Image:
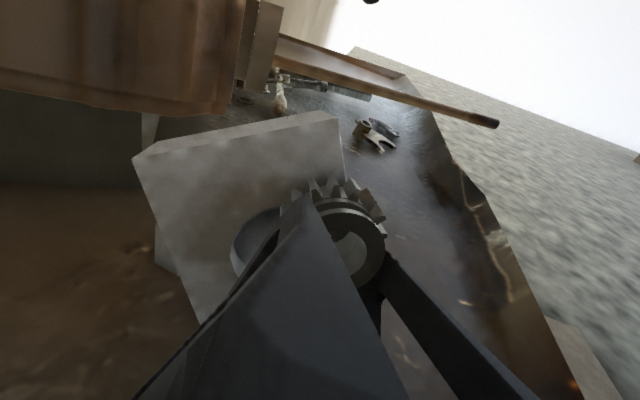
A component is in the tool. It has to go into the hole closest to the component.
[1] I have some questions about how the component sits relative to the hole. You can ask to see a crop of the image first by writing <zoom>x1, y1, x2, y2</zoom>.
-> <zoom>150, 30, 490, 370</zoom>
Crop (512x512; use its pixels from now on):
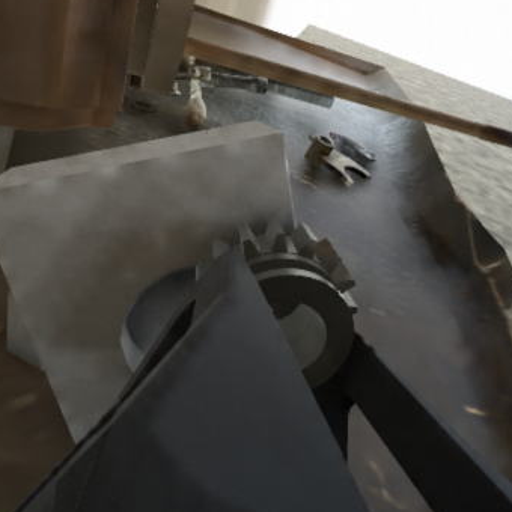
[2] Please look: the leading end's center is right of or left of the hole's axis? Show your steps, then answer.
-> Leading end at (269, 290), hole at (200, 335)
Gap along the axis ≈ 2.3 mm
Pushed straight in, it lands at (267, 287)
Its miss has a component of 79.0 px right
Scale that way ≈ 3.89 px/mm
Offset = 79.0 / 3.89 = 20.3 mm
Answer: right
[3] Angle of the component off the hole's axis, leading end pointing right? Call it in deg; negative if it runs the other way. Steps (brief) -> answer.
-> Leading end at (269, 290)
10 mm back along its center line: (275, 310)
If it were straight, that would be at (279, 309)
The difference has a component of 4.1 px left
At about 4.28 px/mm, that's 4.1 / 4.28 = 1.0 mm
Its tail end leans asin(1.0 / 10) = 6° that way, so its leading end points right
Answer: 6
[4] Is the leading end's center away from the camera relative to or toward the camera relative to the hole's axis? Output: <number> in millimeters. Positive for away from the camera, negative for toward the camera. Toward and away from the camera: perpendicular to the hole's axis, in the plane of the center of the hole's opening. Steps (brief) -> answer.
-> Leading end at (269, 290), hole at (200, 335)
Gap along the axis ≈ 2.3 mm
Pushed straight in, it lands at (267, 287)
Its miss has a component of 23.5 px toward the camera
Scale that way ≈ 3.39 px/mm
Offset = 23.5 / 3.39 = 6.9 mm
Answer: -6.9
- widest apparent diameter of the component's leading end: 154 px
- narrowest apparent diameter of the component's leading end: 135 px
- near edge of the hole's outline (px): (174, 269)
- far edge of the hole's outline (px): (222, 393)
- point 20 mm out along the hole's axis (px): (209, 382)
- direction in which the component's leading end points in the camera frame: [-0.12, -0.39, 0.91]
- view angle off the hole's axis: 31 degrees
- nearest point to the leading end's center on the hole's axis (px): (201, 340)
